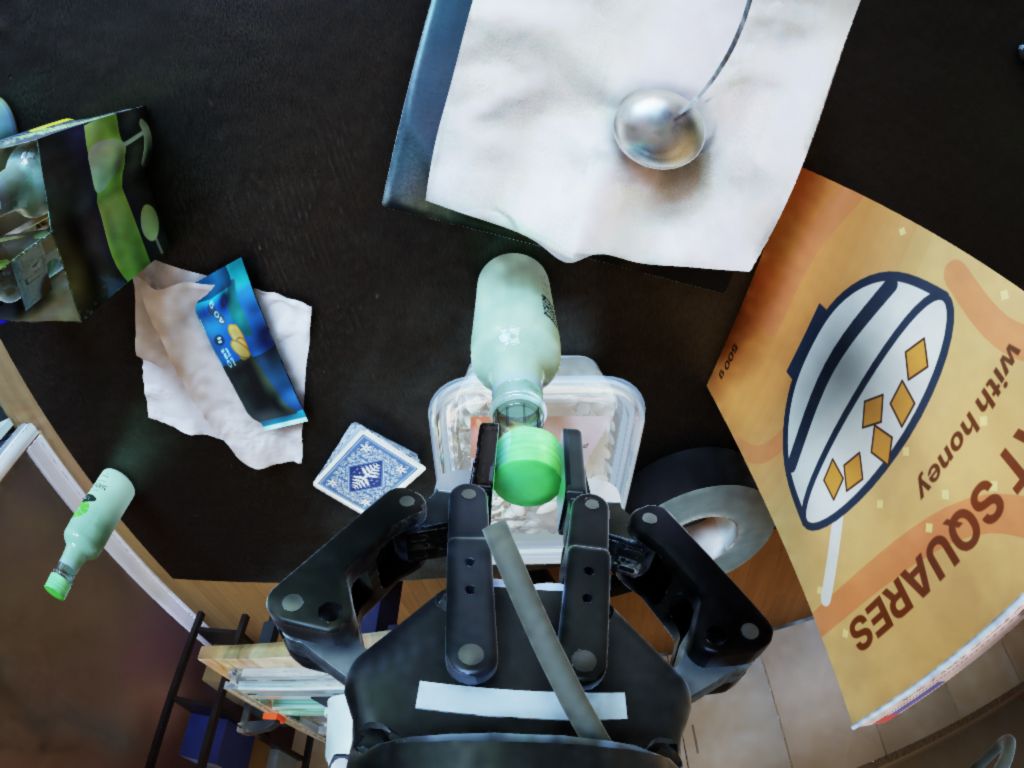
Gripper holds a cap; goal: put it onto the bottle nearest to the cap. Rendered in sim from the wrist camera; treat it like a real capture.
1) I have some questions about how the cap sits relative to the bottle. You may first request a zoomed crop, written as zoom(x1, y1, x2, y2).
zoom(430, 360, 600, 530)
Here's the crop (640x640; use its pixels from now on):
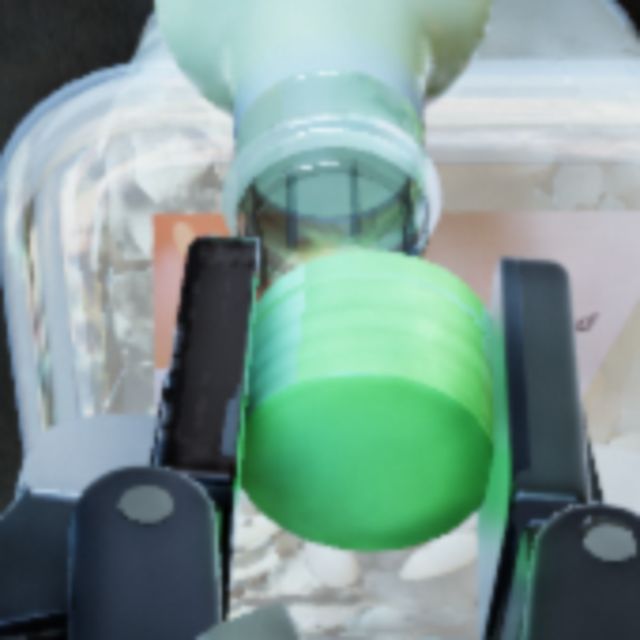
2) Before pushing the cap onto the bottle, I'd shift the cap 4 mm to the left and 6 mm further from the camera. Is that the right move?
Not yet. Tilt the cap's back end 4° to the right, pivoting on its leading end. Then make that move, and guide it straight on.
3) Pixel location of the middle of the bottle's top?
[336, 304]
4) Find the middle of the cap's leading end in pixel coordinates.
[371, 344]
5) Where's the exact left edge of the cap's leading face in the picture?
[247, 343]
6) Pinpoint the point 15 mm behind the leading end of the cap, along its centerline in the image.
[365, 449]
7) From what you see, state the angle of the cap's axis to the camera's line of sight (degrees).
43°
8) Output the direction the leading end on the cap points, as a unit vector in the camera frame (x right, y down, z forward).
[0.06, -0.58, 0.81]
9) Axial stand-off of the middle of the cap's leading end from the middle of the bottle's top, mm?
14 mm
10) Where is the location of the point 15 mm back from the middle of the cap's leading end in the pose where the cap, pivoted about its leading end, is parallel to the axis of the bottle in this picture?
[377, 448]
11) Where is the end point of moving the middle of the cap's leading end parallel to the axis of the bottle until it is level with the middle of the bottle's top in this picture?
[367, 258]
